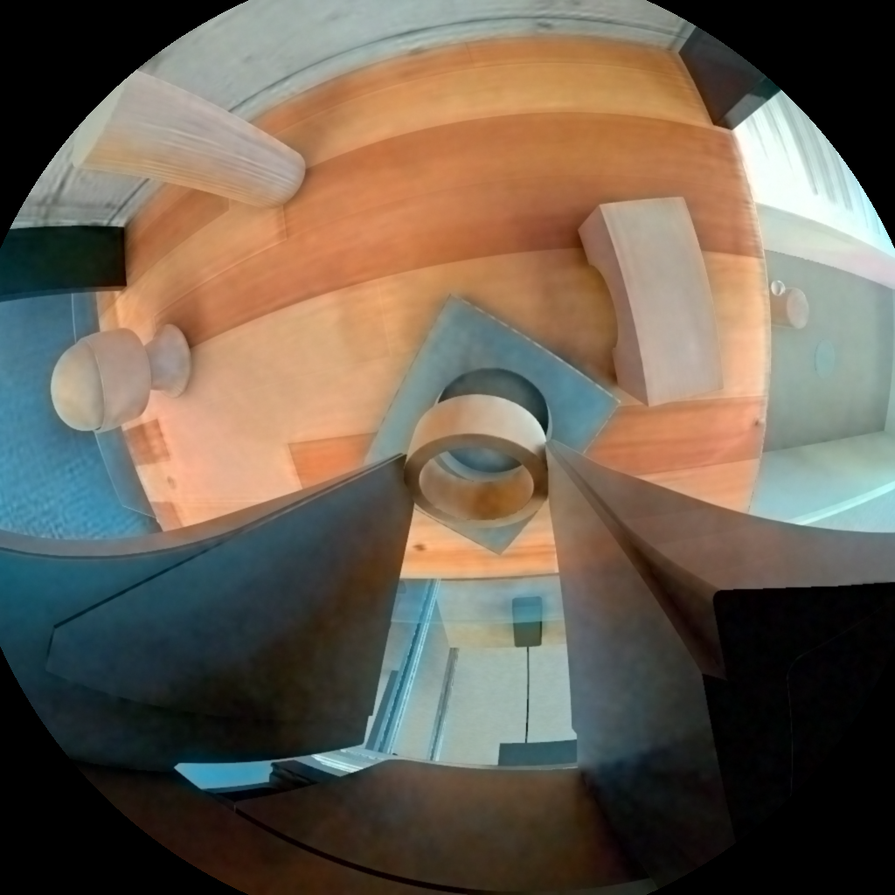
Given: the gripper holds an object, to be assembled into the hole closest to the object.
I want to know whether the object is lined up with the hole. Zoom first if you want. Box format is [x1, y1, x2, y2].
[380, 350, 600, 570]
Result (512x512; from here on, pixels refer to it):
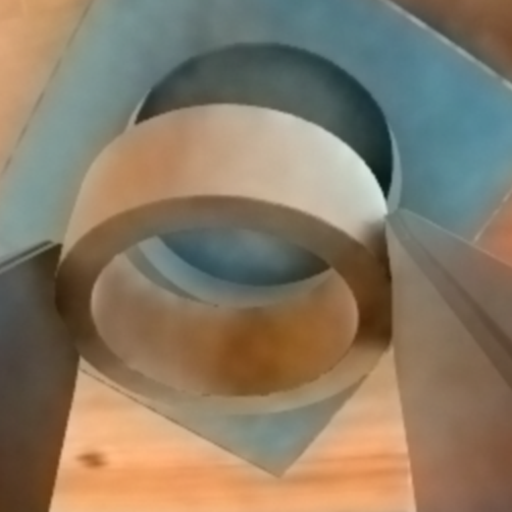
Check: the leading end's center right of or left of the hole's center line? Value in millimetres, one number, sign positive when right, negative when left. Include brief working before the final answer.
Leading end at (231, 230), hole at (258, 184)
Gap along the axis ≈ 13.2 mm
Pushed straight in, it lands at (238, 196)
Its miss has a component of 18.0 px left
Scale that way ≈ 7.03 px/mm
Offset = 18.0 / 7.03 = 2.6 mm
Final answer: -2.6
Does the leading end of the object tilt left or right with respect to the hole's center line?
Left
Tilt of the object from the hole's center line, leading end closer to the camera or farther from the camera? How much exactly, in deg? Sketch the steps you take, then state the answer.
Leading end at (231, 230)
10 mm back along its center line: (226, 289)
If it were straight, that would be at (225, 262)
The difference has a component of 29.9 px farther from the camera
At about 7.71 px/mm, that's 29.9 / 7.71 = 3.9 mm
Its rear end leans asin(3.9 / 10) = 23° that way, so its leading end points closer to the camera
Final answer: 23 degrees closer
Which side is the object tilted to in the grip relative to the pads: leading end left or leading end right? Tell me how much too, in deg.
1 degree right
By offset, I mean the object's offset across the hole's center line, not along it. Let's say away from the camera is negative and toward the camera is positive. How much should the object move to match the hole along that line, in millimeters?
+2.3 mm
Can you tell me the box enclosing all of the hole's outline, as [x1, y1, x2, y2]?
[117, 41, 400, 311]
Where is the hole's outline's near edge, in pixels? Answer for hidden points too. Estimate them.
(280, 43)
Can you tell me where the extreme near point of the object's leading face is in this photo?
(254, 105)
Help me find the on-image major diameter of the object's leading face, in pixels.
311
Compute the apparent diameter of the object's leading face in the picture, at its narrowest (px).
222
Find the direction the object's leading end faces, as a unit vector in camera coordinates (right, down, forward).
[0.13, -0.70, 0.70]
